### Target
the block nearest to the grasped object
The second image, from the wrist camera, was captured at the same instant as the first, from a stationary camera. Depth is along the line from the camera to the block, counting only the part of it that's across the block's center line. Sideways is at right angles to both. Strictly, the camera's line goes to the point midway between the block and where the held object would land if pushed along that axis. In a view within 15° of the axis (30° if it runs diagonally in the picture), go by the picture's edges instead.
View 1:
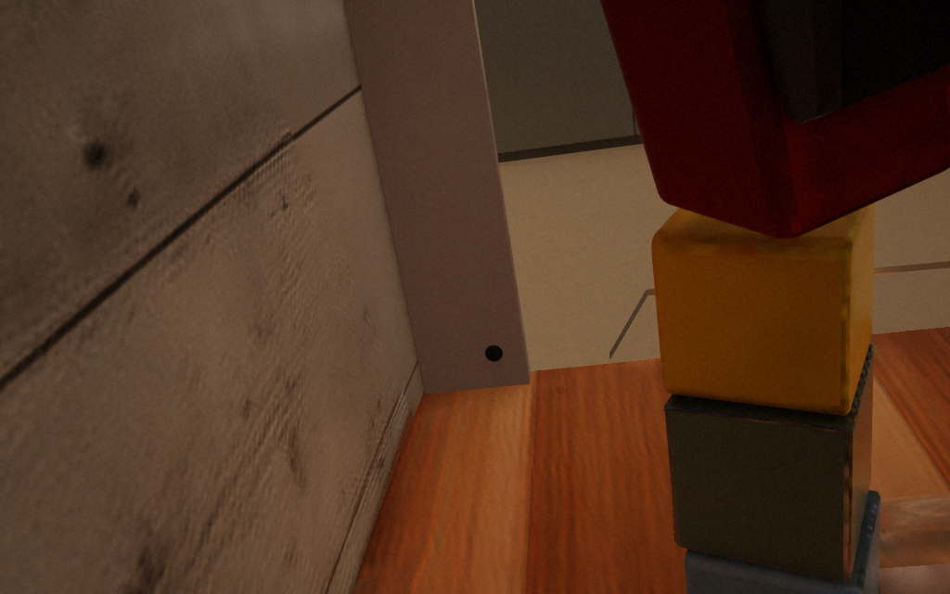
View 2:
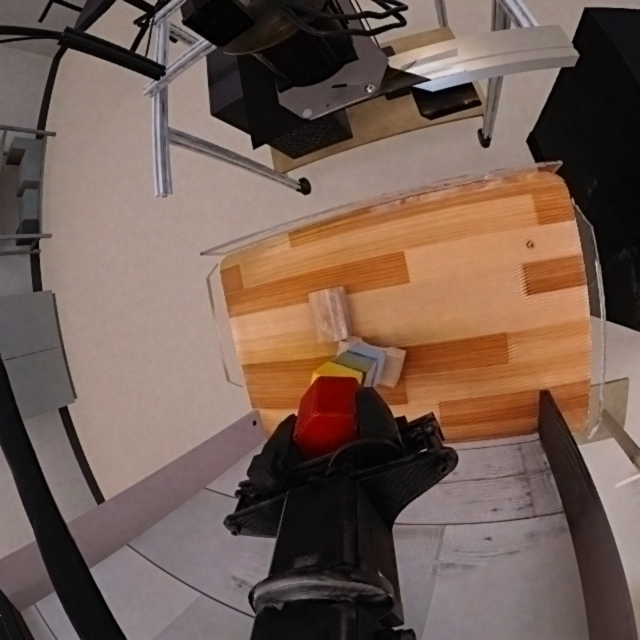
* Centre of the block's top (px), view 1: (765, 207)
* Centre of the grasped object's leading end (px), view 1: (798, 139)
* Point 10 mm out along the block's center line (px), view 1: (763, 146)
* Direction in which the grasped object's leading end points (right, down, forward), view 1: [0.36, 0.69, 0.63]
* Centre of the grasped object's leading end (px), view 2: (335, 402)
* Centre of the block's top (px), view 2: (326, 398)
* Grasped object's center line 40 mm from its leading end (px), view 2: (334, 443)
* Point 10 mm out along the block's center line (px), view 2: (320, 404)
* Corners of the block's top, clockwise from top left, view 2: (311, 372), (350, 386), (340, 423), (304, 409)
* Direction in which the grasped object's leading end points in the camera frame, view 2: [0.05, -0.28, 0.96]
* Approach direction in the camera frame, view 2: [0.41, -0.15, 0.90]
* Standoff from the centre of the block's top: 14.0 mm
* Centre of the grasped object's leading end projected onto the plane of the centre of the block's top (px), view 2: (343, 394)
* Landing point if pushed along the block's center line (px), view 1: (799, 232)
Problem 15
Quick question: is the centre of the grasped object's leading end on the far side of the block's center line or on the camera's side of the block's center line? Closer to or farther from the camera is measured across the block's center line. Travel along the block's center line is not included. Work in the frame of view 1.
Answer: Camera's side
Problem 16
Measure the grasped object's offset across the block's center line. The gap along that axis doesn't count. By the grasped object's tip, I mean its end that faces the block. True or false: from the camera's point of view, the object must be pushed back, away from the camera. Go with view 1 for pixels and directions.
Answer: True
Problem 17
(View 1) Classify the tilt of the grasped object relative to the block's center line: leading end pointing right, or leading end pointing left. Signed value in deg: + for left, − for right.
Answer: -7
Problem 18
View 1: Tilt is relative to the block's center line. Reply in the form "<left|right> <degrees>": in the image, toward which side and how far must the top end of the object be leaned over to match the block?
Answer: right 7
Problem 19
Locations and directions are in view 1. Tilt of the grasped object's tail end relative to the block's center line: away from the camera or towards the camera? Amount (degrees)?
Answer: Towards, 21 deg
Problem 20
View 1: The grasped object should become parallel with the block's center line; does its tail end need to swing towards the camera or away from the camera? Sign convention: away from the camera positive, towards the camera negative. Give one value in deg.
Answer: 21
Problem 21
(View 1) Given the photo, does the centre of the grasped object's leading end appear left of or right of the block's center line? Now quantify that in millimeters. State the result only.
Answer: Right, 5.0 mm
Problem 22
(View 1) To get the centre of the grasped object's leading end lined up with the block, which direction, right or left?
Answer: Left
